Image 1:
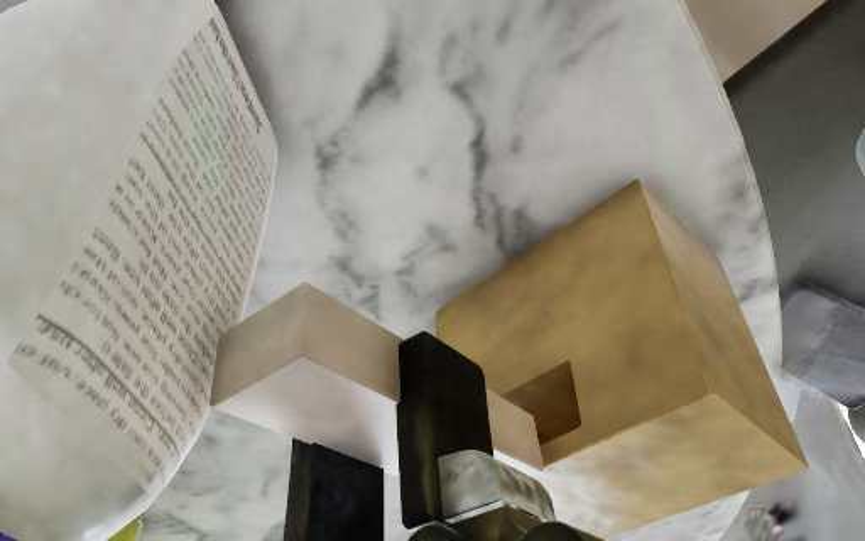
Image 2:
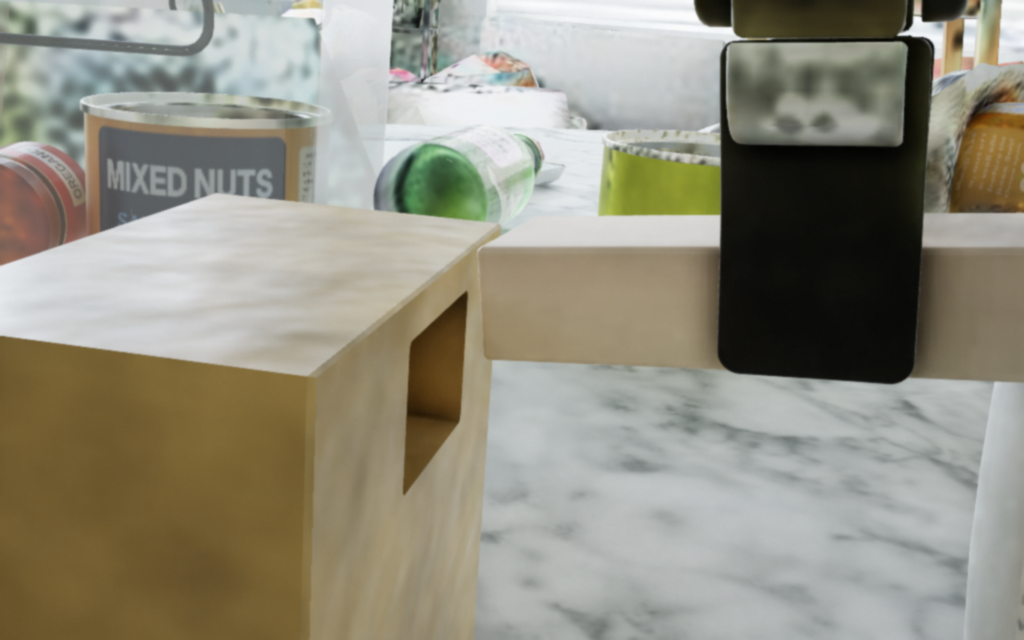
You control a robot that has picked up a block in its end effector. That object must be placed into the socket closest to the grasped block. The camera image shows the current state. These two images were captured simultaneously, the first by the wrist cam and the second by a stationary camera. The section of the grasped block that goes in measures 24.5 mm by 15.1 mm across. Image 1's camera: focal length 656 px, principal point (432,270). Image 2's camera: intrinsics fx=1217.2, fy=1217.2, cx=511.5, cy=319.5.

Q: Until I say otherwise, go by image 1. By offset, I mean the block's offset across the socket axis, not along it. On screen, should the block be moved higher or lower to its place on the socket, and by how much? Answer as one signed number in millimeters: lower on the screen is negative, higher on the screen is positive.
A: +14.1 mm
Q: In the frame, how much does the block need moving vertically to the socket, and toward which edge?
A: 14.1 mm, toward the top edge
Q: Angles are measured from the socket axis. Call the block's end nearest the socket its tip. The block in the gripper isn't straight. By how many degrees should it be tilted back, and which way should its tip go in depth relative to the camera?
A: 9.7°, tip toward the camera
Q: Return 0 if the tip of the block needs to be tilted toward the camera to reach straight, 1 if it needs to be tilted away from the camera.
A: 0
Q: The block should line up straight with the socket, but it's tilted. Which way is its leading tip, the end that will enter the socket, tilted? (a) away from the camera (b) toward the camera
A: a
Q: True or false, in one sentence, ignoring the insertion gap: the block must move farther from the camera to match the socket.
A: True, it must move farther from the camera.
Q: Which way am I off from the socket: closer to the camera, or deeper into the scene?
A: Closer to the camera.
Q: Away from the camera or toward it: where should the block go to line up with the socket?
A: Away from it
